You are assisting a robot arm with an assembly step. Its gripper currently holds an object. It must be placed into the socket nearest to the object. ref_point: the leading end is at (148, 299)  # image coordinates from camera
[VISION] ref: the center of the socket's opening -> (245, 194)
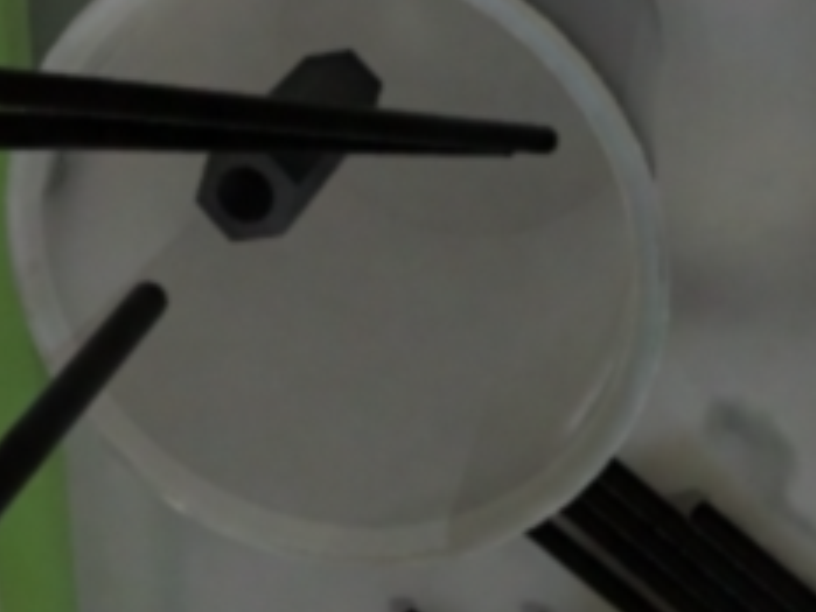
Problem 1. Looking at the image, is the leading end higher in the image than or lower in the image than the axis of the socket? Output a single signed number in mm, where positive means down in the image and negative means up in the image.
-0.1
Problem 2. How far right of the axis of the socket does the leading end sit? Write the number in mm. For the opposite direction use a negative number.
0.0
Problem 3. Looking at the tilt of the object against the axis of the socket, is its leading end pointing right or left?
Left
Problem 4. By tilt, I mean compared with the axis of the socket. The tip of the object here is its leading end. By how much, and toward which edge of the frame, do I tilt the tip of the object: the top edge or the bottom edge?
2° toward the top edge
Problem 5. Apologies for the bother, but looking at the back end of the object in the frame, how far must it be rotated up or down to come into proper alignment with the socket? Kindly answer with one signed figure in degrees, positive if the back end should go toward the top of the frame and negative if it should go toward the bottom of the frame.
-2°
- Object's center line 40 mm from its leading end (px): (15, 458)
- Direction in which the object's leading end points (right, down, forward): [0.31, -0.17, 0.94]
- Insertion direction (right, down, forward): [0.36, -0.20, 0.91]
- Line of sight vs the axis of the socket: 26°
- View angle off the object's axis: 26°
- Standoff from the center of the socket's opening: 35.1 mm
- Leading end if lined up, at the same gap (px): (149, 300)
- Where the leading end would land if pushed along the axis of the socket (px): (244, 193)
